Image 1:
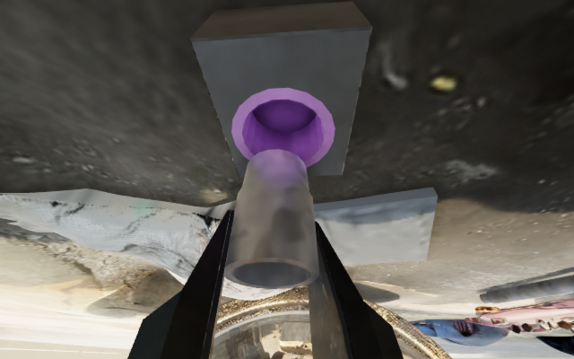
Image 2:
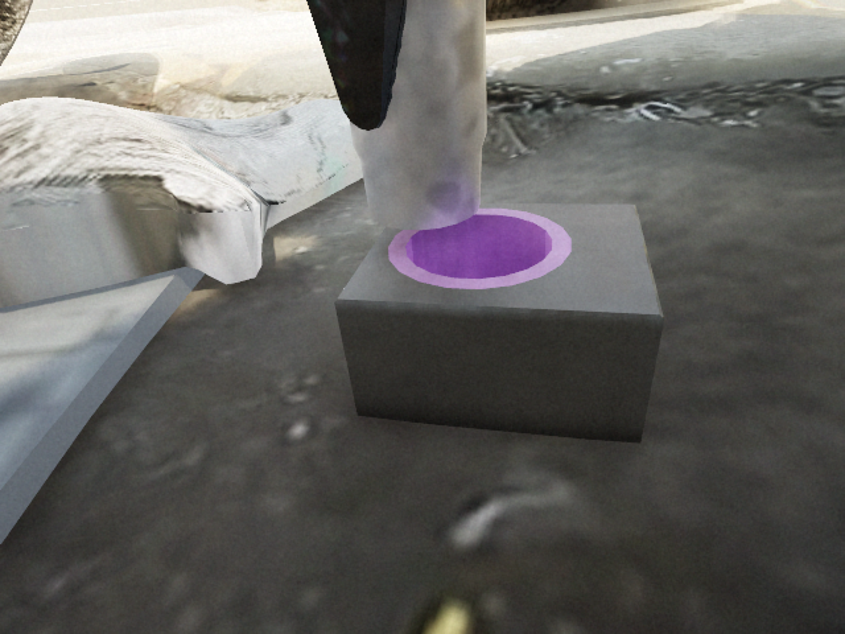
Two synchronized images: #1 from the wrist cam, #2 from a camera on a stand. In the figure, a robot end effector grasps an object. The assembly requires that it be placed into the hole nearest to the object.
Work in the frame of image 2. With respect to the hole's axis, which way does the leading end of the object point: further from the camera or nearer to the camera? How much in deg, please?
Further, 1°

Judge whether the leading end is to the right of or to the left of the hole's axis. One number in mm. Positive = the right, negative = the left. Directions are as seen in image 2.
-11.0

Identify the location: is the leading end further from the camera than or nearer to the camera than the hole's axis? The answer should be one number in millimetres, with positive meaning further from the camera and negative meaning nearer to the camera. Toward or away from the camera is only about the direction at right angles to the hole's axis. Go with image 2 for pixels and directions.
5.8

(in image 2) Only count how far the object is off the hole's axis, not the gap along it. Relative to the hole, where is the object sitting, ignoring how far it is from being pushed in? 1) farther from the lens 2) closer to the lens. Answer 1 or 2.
1

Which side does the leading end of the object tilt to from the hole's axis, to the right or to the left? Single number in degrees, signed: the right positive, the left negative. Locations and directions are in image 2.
-1
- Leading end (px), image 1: (276, 171)
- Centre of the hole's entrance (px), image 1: (283, 137)
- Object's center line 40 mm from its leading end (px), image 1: (271, 275)
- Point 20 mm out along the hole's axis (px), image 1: (281, 176)
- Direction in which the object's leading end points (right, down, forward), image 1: [0.01, -0.75, 0.66]
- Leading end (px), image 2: (424, 206)
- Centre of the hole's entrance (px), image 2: (478, 243)
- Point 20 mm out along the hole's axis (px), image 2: (475, 149)
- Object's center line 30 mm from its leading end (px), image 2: (413, 54)
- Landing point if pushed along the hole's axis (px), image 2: (427, 235)
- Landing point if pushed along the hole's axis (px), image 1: (277, 159)

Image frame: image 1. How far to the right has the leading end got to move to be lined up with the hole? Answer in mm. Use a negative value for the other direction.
1.8

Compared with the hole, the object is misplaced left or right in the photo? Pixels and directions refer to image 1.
Left

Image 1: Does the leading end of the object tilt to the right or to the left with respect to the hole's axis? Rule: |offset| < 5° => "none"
none
